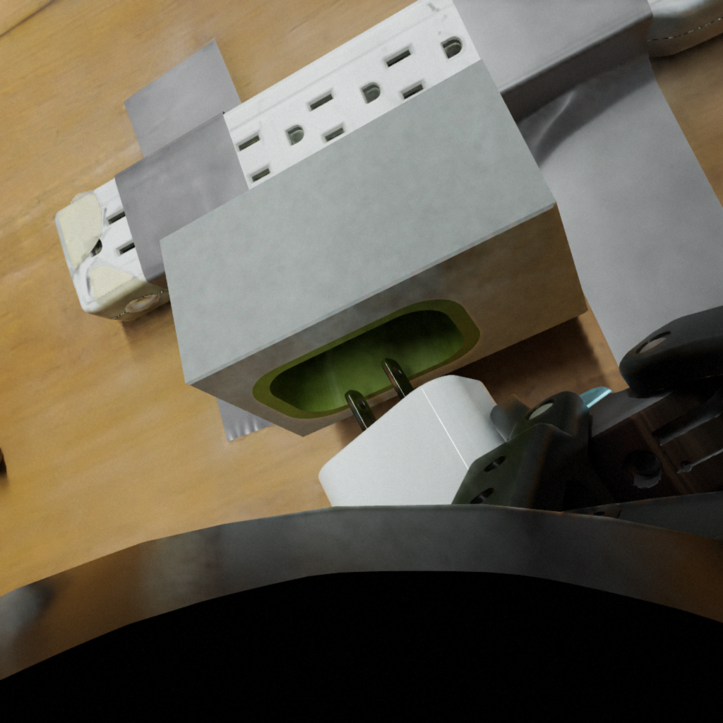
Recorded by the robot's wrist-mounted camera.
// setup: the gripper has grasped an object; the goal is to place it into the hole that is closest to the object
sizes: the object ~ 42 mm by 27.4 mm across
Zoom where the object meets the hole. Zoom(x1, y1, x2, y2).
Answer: zoom(240, 190, 590, 540)
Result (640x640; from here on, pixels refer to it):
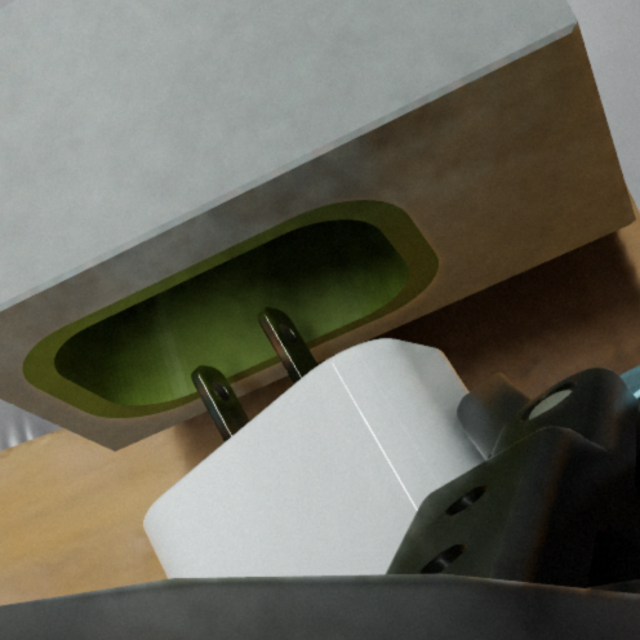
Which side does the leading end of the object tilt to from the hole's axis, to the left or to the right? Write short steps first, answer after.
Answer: Leading end at (235, 340)
30 mm back along its center line: (345, 534)
If it were straight, that would be at (303, 553)
The difference has a component of 45.6 px to the right
At about 8.2 px/mm, that's 45.6 / 8.2 = 5.6 mm
Its rear end leans asin(5.6 / 30) = 11° that way, so its leading end points to the left
=> Left
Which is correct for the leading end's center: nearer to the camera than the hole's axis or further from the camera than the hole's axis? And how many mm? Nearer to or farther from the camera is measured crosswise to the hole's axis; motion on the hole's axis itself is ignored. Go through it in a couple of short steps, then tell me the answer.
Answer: Leading end at (235, 340), hole at (234, 321)
Gap along the axis ≈ 2.7 mm
Pushed straight in, it lands at (230, 322)
Its miss has a component of 0.5 px nearer to the camera
Scale that way ≈ 3.19 px/mm
Offset = 0.5 / 3.19 = 0.2 mm
=> 0.2 mm nearer
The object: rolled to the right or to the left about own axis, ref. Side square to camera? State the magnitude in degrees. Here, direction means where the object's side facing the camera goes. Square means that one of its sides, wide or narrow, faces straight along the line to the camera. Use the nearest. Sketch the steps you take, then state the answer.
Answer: Across its leading end, its midline runs from (199, 371) to (273, 307)
Square to the camera, that would run from (189, 366) to (282, 313)
So it's rolled about 27° to the left
=> 27 deg left
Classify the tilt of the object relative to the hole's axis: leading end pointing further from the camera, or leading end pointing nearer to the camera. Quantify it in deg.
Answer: 1 deg further
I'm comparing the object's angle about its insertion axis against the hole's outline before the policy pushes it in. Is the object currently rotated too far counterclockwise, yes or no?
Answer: Yes.
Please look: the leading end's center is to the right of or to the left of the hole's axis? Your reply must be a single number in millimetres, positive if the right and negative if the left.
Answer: -0.6
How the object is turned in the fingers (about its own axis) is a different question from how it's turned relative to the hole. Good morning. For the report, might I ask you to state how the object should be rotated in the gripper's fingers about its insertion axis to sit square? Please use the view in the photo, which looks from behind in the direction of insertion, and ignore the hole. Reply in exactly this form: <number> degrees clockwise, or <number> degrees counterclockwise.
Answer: 17 degrees clockwise
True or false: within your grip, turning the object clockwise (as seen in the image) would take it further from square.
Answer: False
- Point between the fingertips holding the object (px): (359, 569)
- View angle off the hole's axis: 65 deg
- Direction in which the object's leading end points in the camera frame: [-0.44, -0.78, 0.44]
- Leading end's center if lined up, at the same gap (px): (240, 339)
